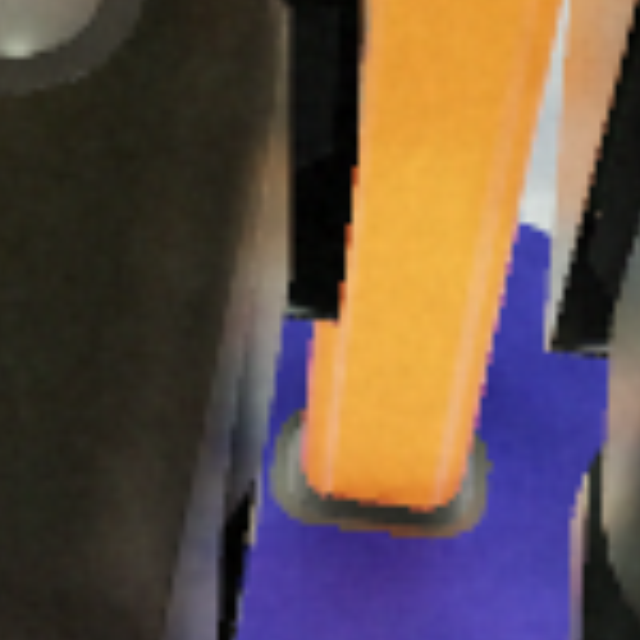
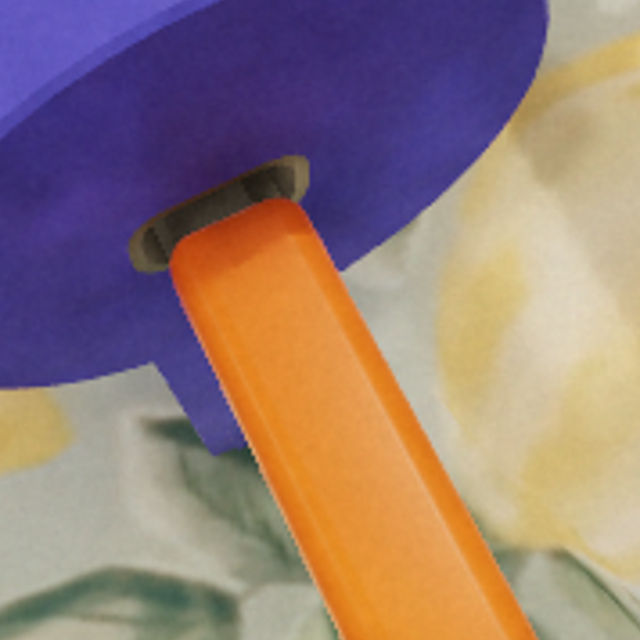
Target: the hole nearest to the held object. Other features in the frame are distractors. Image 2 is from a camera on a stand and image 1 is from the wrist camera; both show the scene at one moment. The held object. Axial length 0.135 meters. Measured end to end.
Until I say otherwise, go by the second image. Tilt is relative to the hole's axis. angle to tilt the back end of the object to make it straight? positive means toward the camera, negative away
-5°
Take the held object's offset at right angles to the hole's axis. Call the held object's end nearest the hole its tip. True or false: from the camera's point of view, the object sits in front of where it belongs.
True
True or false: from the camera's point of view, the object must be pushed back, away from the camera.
True
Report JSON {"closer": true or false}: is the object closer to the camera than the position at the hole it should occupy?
{"closer": true}
